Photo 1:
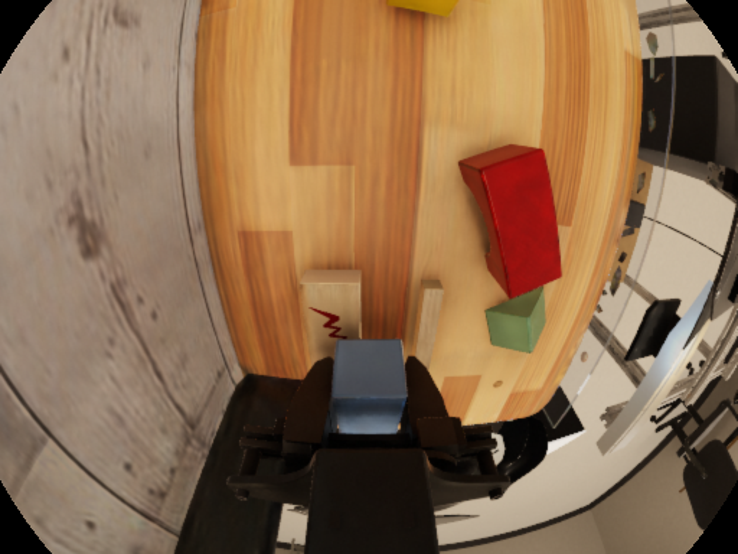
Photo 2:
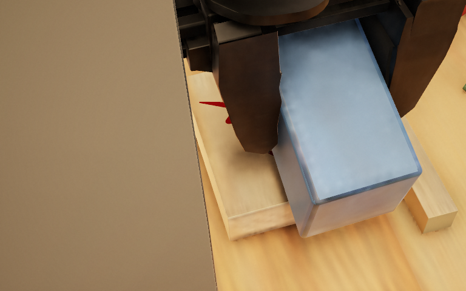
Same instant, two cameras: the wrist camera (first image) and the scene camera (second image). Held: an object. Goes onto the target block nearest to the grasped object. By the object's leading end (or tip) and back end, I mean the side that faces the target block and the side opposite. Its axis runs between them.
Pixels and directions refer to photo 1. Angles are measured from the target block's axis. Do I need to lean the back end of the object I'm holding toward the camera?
Yes.

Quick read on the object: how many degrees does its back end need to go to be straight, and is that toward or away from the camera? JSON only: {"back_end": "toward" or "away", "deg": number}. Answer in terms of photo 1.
{"back_end": "toward", "deg": 14}

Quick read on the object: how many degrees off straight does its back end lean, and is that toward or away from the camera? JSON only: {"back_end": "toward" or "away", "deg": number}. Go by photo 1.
{"back_end": "away", "deg": 14}

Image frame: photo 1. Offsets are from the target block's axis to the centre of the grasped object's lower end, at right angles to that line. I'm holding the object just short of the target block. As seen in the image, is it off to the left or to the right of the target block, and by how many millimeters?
To the right, 19 mm

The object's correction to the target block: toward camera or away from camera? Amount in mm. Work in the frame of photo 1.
Toward camera, 14 mm.

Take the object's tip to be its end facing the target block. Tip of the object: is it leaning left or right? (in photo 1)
Left.

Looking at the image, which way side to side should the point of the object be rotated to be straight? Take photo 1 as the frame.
Right

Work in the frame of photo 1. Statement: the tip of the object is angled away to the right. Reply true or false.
false
